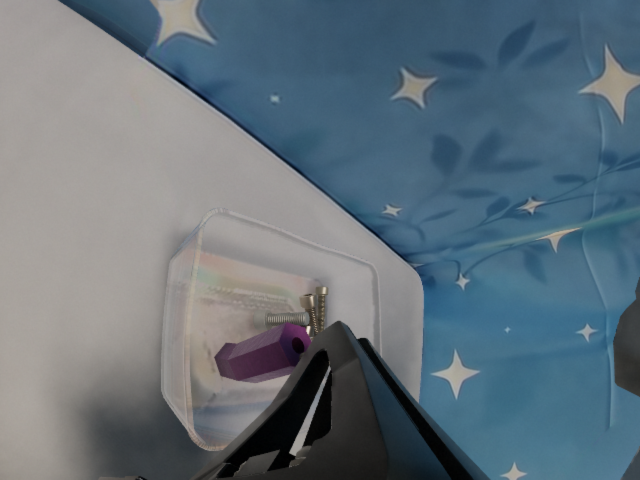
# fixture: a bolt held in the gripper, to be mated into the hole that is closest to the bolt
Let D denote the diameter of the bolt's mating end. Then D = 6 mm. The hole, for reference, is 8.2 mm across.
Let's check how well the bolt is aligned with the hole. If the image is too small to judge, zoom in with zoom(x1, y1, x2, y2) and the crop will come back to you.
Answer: zoom(250, 320, 350, 420)
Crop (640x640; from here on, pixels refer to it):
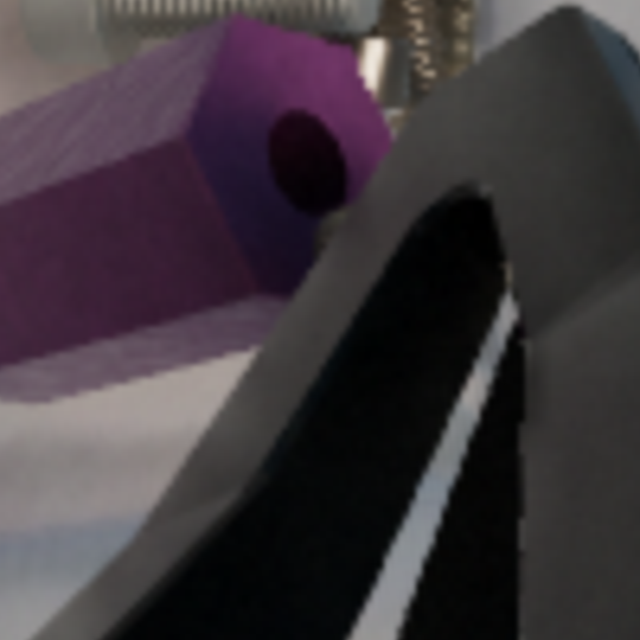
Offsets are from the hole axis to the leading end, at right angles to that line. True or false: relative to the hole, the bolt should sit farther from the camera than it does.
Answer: True
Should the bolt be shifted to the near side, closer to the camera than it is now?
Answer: No
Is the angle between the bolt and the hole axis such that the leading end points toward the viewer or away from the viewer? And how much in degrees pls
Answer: Away, 10.4°
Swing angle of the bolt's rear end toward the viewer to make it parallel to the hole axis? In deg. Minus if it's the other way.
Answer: -10.4
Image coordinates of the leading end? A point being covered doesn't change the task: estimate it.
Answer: [341, 252]
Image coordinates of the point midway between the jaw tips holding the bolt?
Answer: [601, 119]
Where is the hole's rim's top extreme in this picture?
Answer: [289, 110]
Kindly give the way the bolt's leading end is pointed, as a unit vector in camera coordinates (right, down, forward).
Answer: [-0.65, 0.46, 0.61]
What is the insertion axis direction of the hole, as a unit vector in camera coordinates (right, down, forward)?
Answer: [-0.75, 0.47, 0.46]
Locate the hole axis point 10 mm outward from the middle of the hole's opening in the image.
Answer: [412, 125]
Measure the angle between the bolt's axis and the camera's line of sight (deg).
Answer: 39.2°
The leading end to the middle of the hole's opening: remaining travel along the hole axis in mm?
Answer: 2.6 mm
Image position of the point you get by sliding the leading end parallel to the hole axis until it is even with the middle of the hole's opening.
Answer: [315, 261]
